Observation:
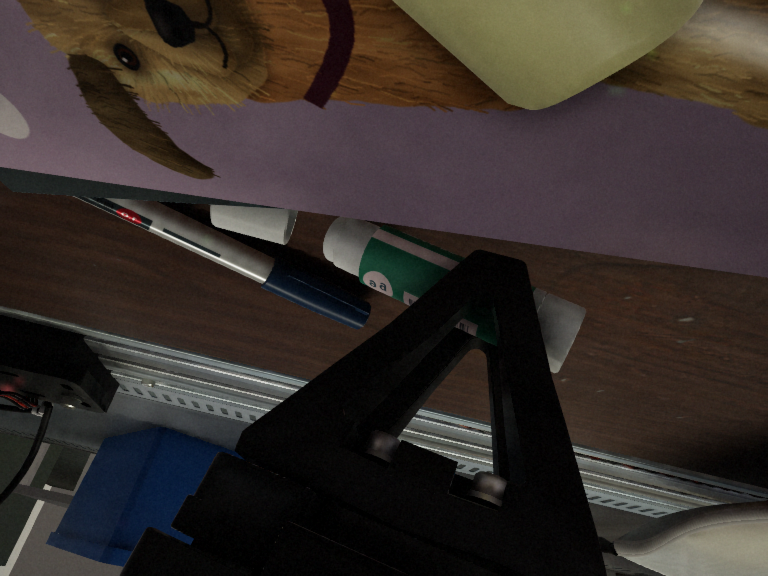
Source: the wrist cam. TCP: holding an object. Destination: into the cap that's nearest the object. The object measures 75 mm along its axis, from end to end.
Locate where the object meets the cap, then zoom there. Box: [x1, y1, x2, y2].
[220, 140, 450, 370]
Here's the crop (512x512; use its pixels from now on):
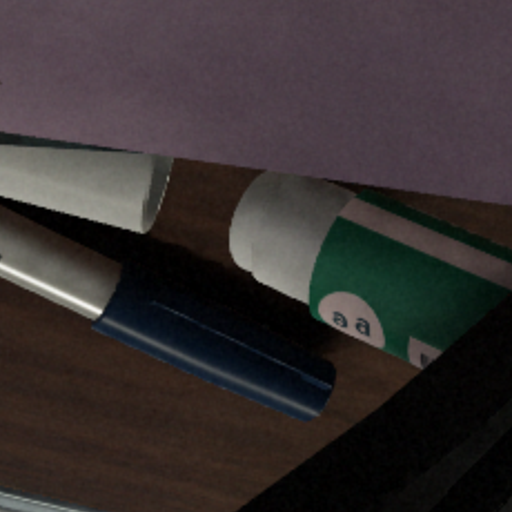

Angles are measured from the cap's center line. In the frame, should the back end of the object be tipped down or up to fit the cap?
up

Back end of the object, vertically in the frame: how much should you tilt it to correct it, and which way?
8°, up

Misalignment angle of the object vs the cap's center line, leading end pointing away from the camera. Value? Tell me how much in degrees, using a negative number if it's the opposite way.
+23

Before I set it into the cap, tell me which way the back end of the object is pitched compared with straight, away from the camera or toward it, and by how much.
Toward the camera by 23°

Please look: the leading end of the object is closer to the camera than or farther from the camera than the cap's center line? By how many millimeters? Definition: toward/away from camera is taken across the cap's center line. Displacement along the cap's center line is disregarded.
Hard to tell from this view: somewhere between 6.0 mm farther and 16.0 mm farther. A closer look or another angle would help.

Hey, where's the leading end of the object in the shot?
x=256, y=215

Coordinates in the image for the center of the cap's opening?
x=163, y=162

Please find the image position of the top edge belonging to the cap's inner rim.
x=179, y=98

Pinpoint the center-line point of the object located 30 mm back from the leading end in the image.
x=447, y=300

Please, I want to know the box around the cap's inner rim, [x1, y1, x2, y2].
[146, 99, 180, 223]

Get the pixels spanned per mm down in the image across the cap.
7.7

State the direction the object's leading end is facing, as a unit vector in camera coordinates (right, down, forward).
[-0.86, -0.40, 0.31]

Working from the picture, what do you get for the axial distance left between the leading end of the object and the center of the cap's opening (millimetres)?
13.1 mm

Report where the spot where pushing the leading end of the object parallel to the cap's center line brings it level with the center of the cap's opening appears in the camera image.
x=164, y=191
